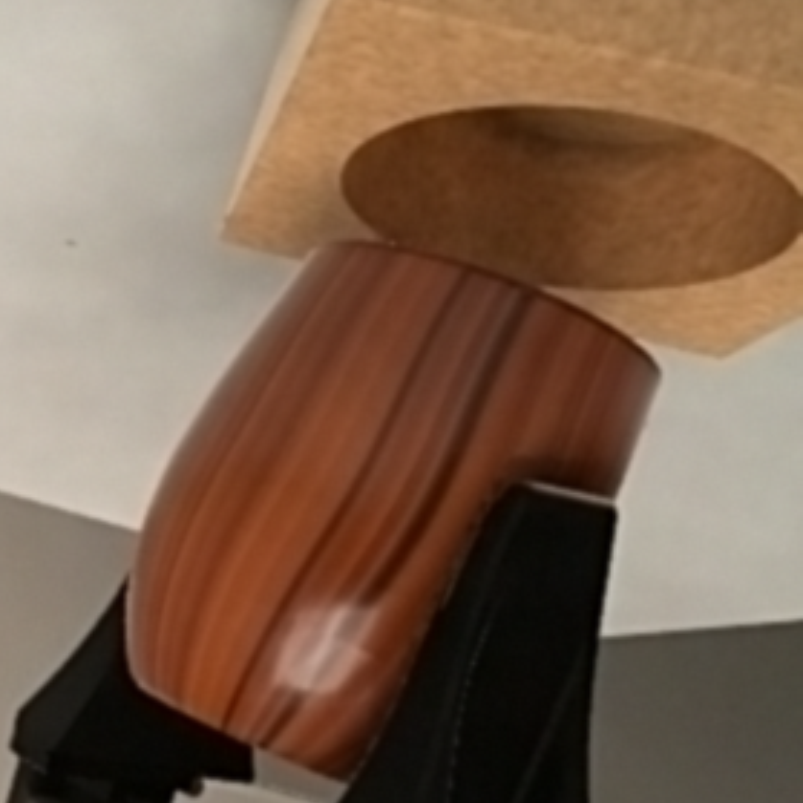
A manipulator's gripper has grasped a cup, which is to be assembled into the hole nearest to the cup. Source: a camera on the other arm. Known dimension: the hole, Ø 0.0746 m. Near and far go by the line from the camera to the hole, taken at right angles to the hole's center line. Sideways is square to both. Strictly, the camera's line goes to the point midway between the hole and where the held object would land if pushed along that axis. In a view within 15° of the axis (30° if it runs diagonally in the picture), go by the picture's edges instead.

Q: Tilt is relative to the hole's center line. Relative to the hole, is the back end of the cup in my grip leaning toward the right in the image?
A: No
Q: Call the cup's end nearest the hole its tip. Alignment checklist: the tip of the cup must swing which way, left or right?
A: left
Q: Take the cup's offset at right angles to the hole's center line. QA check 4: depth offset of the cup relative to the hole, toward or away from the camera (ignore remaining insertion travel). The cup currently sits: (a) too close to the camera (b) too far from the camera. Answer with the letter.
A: a
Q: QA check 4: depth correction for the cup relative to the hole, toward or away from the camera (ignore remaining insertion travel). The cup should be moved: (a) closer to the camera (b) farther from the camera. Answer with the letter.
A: b
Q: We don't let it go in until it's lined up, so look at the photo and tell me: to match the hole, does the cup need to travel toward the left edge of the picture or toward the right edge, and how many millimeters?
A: Toward the right edge, 6 mm
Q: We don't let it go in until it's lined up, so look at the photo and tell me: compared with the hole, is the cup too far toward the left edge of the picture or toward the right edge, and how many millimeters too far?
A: Toward the left edge, 6 mm
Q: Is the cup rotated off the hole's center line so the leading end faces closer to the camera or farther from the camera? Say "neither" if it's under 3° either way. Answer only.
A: Closer
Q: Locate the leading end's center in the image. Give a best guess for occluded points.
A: (482, 313)
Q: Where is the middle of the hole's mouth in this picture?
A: (557, 207)
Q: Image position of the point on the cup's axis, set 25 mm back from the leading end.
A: (404, 451)
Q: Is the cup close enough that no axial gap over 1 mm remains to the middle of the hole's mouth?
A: No
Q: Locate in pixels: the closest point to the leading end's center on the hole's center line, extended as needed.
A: (512, 329)
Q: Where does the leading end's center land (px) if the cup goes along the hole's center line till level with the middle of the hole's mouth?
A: (527, 190)
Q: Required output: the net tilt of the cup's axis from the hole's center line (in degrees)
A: 12
